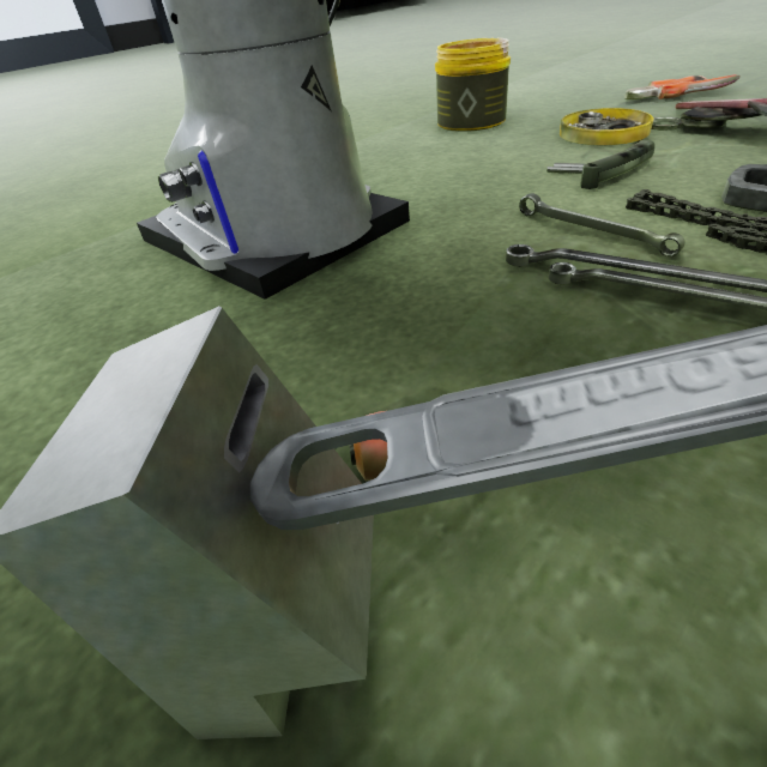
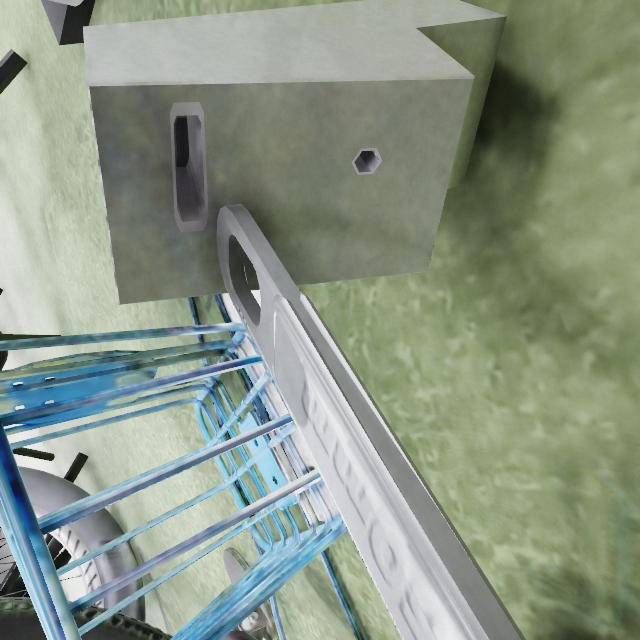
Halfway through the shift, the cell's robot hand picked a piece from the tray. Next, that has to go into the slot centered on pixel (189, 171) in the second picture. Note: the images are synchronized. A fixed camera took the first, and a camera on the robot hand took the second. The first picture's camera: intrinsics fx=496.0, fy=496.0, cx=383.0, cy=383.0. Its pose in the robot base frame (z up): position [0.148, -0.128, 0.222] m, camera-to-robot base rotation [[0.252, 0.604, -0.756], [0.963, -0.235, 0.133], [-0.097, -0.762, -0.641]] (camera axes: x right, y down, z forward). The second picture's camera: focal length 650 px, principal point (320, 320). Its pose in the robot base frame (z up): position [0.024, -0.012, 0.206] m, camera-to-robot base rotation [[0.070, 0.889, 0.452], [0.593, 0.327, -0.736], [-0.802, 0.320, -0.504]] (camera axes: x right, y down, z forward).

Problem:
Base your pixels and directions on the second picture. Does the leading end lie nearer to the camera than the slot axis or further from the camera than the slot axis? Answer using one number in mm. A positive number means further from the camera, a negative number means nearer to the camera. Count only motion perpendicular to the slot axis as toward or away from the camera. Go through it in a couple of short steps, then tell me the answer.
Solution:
The second picture: leading end at (224, 231), slot at (189, 171)
The first picture: leading end at (254, 486), slot at (248, 413)
Let g be the gap along the axis, d the offset away from the second picture's camera, and s the offset to the right in the second picture
s ≈ 3.4 mm
In the second picture it looks 15.3 mm out along the axis: 0.48 g + 0.88 d - 0.02 s = 15.3
In the first picture it looks -4.1 mm out along the axis: 0.84 g - 0.35 d + 0.41 s = -4.1
Solving: g = 0.6 mm, d = 17.1 mm
Answer: +17.1
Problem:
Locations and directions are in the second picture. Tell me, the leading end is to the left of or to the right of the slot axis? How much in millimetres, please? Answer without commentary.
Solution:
3.4 mm right
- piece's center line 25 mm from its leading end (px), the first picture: (363, 463)
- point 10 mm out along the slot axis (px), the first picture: (285, 400)
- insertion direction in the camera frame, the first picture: [-0.90, 0.31, 0.30]
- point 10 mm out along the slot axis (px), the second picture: (196, 194)
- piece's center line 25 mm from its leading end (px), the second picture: (259, 293)
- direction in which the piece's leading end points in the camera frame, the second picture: [-0.40, -0.61, 0.69]
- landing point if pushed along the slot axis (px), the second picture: (223, 230)
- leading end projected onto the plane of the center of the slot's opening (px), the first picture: (251, 487)
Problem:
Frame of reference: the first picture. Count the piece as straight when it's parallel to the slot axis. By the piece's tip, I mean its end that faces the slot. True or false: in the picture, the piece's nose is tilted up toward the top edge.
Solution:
True
